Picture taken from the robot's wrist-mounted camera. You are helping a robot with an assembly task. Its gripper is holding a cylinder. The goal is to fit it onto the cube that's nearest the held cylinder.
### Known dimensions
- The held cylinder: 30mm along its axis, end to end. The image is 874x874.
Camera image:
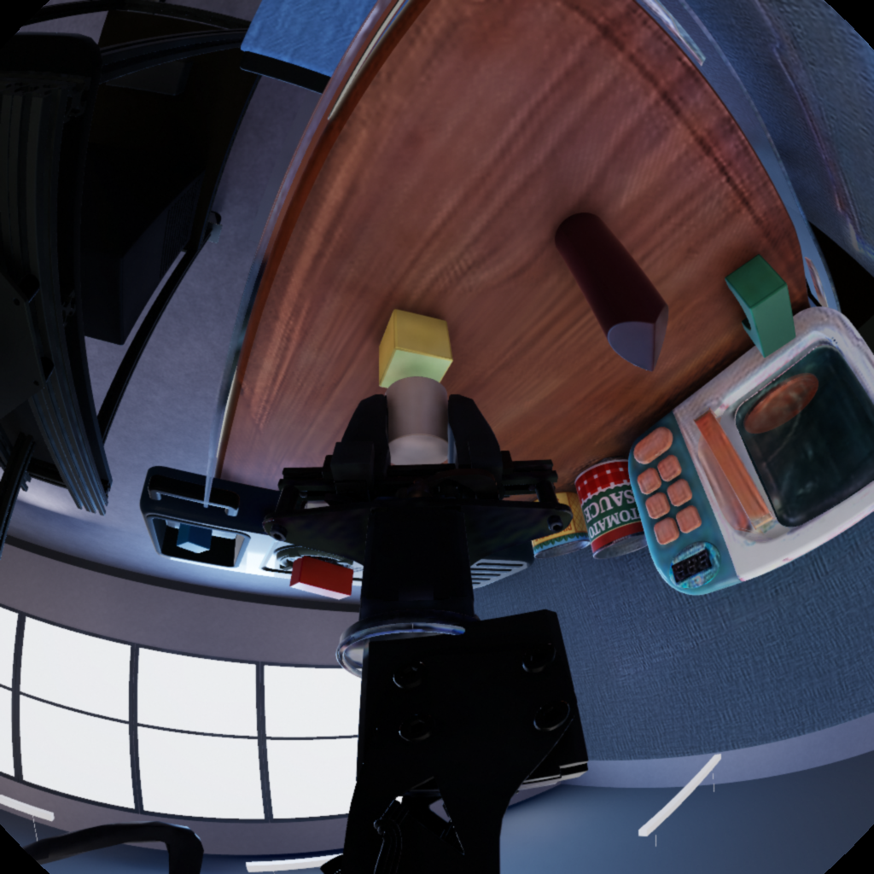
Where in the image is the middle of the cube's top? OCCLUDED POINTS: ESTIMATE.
[415, 373]
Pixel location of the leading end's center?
[416, 396]
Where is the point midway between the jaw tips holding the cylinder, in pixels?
[416, 416]
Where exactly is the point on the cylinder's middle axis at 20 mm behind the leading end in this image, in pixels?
[417, 432]
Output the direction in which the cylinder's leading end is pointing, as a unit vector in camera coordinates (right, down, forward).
[-0.05, -0.85, 0.53]
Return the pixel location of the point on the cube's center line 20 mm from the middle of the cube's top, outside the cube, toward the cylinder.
[417, 405]
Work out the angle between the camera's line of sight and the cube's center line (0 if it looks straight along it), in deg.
47.7 deg
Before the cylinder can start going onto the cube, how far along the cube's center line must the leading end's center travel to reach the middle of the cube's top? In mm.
17 mm
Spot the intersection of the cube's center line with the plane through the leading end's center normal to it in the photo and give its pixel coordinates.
[417, 401]
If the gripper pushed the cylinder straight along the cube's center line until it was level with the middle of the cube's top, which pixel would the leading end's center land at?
[414, 368]
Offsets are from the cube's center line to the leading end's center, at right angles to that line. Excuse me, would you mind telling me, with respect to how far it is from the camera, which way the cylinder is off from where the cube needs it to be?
Too near the camera
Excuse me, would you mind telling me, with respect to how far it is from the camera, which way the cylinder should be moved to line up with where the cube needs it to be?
Farther from the camera
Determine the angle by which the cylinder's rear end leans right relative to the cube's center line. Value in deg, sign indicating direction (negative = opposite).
-2.0
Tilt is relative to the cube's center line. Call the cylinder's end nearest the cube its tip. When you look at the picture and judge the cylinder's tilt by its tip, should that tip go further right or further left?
The tip should go further left.
